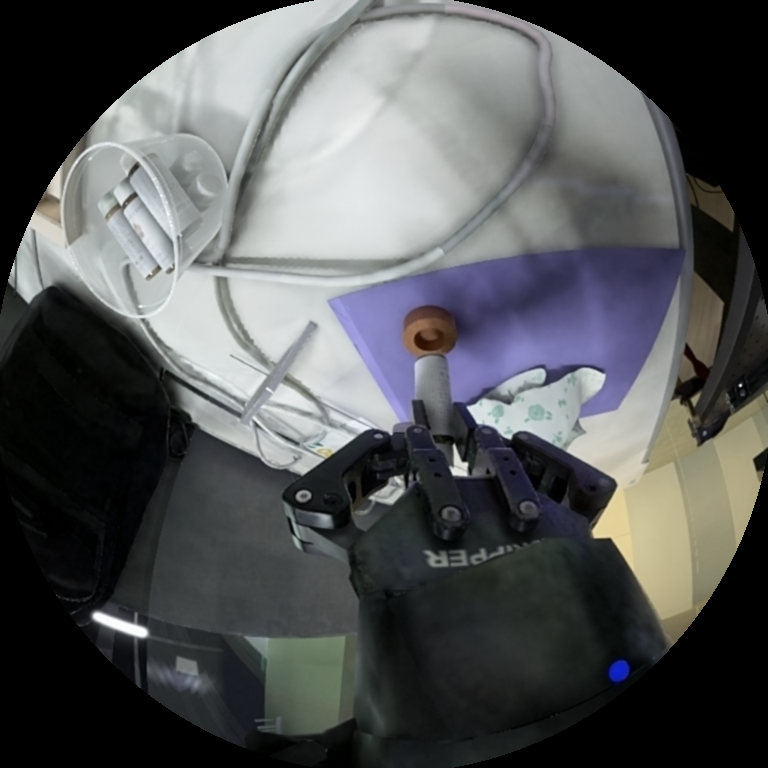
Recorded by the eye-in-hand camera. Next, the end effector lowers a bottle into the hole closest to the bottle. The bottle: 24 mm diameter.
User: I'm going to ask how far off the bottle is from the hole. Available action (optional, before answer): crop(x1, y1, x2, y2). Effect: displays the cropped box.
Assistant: crop(340, 300, 540, 500)
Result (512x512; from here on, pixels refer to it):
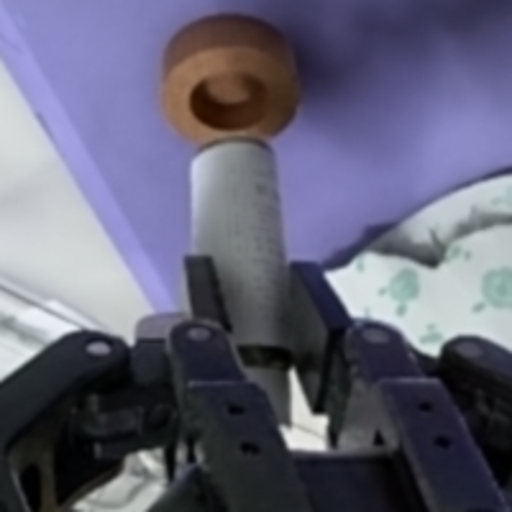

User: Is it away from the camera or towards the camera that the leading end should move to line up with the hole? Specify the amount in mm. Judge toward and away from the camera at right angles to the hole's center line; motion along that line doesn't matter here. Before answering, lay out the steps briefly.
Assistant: Leading end at [234, 156], hole at [230, 102]
Gap along the axis ≈ 24.1 mm
Pushed straight in, it lands at [230, 97]
Its miss has a component of 4.9 px towards the camera
Scale that way ≈ 2.43 px/mm
Offset = 4.9 / 2.43 = 2.0 mm
Final answer: 2.0 mm away

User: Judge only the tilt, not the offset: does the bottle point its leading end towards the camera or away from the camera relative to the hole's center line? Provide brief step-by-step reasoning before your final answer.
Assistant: Leading end at [234, 156]
50 mm back along its center line: [243, 328]
If it were straight, that would be at [240, 315]
The difference has a component of 15.7 px away from the camera
At about 2.01 px/mm, that's 15.7 / 2.01 = 7.8 mm
Its back end leans asin(7.8 / 50) = 9° that way, so its leading end points towards the camera
Final answer: Towards
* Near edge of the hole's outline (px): [228, 70]
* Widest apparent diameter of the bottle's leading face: 84 px
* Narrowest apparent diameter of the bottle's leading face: 46 px
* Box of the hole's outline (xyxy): [188, 70, 271, 131]
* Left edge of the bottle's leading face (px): [192, 159]
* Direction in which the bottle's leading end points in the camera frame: [0.03, -0.88, 0.48]
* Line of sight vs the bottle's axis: 56°
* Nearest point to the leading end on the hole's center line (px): [233, 161]
